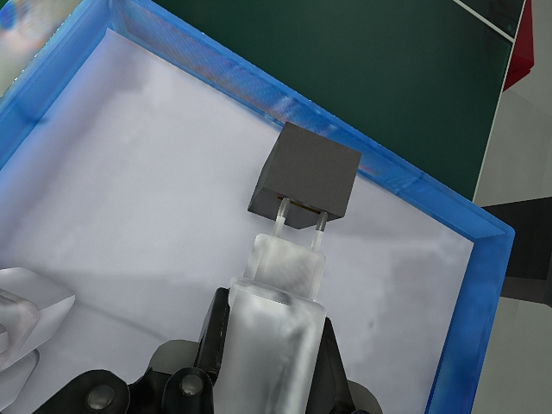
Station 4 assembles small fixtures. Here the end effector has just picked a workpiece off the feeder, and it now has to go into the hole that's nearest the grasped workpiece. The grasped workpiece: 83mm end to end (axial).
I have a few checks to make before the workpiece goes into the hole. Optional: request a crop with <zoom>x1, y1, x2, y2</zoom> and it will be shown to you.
<zoom>170, 130, 450, 410</zoom>
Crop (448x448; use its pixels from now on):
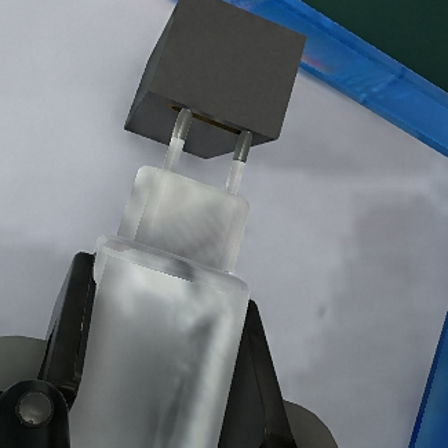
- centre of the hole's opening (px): (208, 120)
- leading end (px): (217, 120)
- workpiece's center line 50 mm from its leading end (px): (164, 300)
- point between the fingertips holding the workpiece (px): (154, 298)
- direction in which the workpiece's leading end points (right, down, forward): [0.30, -0.93, 0.23]
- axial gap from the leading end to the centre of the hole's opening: 0.5 mm
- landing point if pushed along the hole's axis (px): (218, 118)
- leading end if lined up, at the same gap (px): (208, 122)
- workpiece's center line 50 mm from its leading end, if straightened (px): (161, 299)

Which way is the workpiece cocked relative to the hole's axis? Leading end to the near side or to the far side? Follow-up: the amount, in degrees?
far side, 1°

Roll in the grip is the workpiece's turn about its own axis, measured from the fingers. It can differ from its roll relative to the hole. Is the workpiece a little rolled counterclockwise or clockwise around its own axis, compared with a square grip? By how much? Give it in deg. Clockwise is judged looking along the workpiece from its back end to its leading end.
counterclockwise, 3°

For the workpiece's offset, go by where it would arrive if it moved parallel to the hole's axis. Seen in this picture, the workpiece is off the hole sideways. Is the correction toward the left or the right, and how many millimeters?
Toward the left, 2.5 mm

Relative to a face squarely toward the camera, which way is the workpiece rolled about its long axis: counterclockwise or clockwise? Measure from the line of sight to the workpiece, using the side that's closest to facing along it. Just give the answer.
clockwise

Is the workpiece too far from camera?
No

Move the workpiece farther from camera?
Yes
